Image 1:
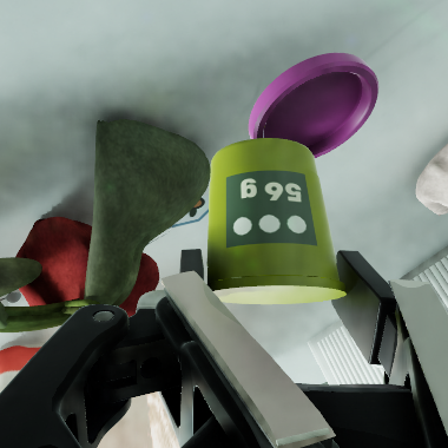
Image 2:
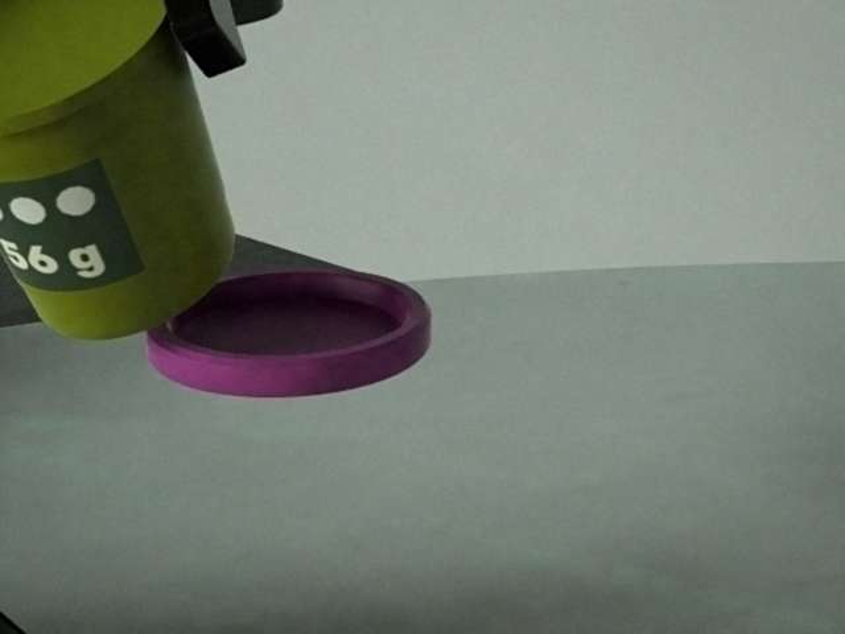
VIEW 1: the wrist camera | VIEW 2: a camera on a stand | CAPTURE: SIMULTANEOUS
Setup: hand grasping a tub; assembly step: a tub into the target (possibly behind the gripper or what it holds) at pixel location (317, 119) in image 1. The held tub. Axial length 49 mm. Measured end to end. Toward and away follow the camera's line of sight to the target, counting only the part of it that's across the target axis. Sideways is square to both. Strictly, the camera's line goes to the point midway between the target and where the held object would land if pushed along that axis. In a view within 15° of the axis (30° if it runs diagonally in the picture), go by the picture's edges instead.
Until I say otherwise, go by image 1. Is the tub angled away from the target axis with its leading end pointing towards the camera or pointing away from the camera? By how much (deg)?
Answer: 8° towards

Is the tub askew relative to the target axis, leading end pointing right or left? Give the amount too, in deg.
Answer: 23° right
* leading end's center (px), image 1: (261, 159)
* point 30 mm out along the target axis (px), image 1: (354, 179)
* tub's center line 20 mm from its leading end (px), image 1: (263, 212)
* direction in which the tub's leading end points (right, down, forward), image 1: [0.01, -0.95, 0.30]
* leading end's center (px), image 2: (137, 271)
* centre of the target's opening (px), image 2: (288, 311)
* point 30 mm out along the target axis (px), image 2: (280, 146)
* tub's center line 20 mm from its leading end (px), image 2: (93, 181)
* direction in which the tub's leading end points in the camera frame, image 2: [0.30, 0.75, 0.59]
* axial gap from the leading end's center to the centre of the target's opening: 9.6 mm
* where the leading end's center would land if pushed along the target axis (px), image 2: (141, 324)
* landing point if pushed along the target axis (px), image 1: (252, 141)
